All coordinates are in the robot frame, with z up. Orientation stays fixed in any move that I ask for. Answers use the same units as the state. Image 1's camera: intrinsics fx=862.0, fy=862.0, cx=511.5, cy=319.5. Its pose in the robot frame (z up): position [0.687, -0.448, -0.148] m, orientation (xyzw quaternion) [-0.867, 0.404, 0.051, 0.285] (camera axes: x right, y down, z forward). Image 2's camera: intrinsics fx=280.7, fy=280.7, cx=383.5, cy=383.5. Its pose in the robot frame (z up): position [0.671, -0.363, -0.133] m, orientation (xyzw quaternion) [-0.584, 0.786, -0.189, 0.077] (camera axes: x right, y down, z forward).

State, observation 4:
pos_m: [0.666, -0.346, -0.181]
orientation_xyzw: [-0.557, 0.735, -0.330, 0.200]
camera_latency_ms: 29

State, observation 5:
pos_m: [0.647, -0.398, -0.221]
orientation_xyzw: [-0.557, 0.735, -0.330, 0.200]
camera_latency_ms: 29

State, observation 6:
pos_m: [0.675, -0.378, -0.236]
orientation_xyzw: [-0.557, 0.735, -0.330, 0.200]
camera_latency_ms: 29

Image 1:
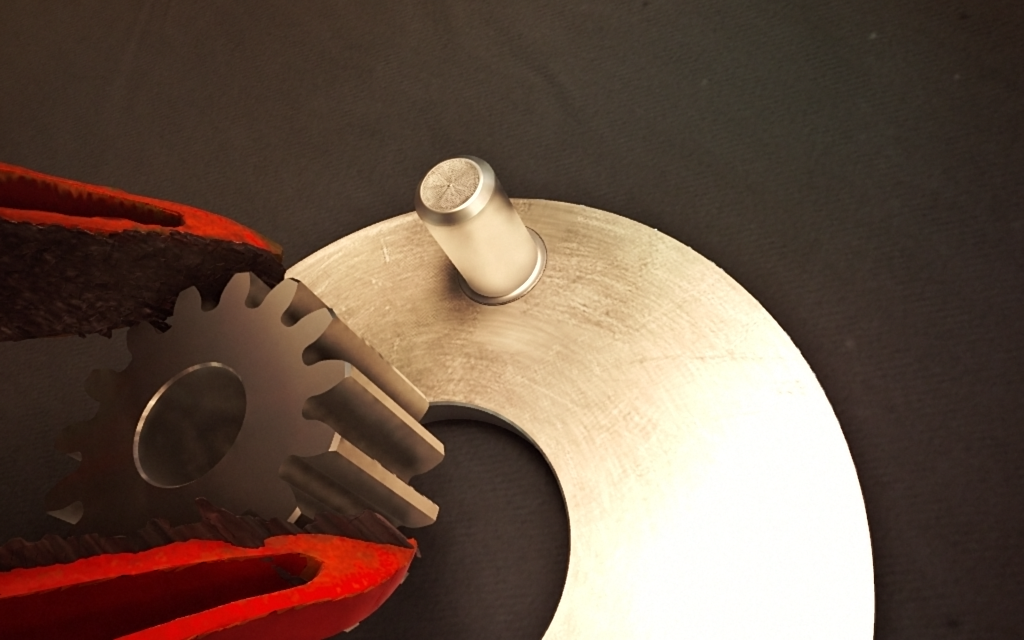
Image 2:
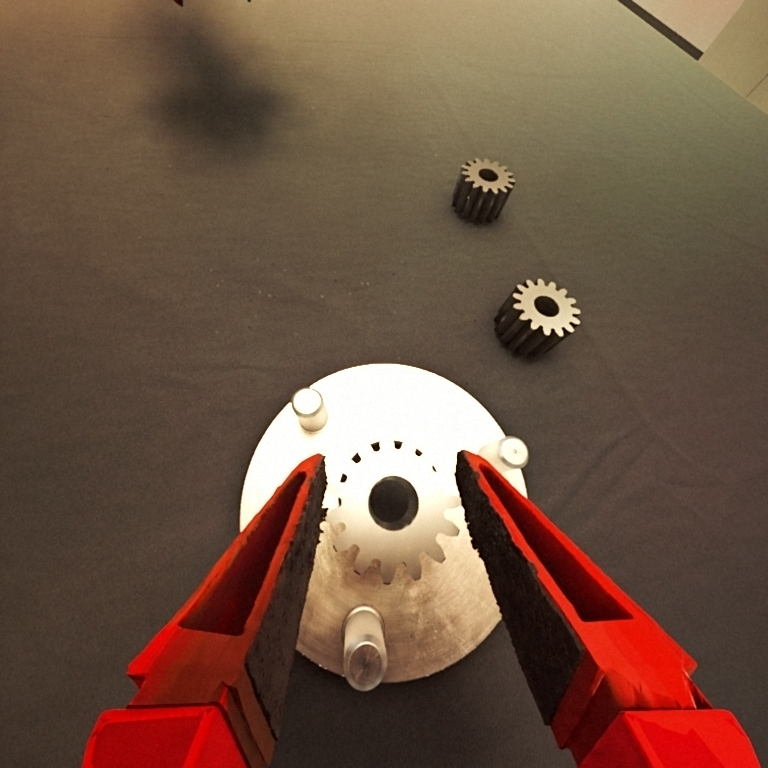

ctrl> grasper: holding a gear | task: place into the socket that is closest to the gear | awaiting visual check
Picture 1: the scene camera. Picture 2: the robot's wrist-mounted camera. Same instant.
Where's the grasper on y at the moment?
-0.378
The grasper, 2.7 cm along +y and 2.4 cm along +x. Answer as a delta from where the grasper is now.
[0.024, 0.027, 0.000]
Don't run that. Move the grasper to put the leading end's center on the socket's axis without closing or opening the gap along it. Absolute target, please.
[0.677, -0.383, -0.236]
